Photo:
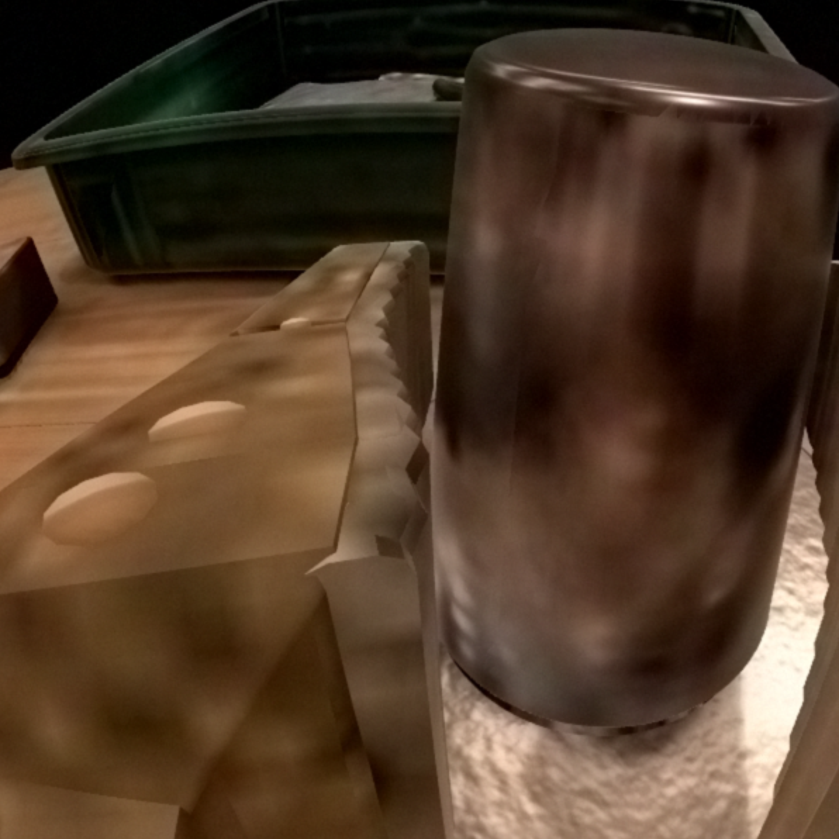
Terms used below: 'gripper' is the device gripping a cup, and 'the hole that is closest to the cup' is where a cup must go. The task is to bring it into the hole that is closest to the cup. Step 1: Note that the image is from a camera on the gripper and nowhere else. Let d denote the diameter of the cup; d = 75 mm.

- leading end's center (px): (599,570)
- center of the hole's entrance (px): (597,579)
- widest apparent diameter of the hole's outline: 327 px
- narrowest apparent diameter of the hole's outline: 277 px
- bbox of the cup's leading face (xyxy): [424, 453, 769, 729]
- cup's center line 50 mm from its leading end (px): (622,381)
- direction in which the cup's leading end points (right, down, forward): [-0.07, 0.72, 0.69]
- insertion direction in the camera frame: [-0.06, 0.65, 0.75]
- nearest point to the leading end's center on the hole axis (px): (600,554)
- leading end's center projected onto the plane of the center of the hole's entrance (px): (595,595)

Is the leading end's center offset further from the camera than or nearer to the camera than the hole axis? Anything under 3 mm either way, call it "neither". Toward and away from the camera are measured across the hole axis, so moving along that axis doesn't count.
nearer

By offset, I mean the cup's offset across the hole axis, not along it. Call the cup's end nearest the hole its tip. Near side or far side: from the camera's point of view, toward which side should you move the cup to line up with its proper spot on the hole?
Far side

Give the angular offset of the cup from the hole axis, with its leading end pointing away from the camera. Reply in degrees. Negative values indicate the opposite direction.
-5
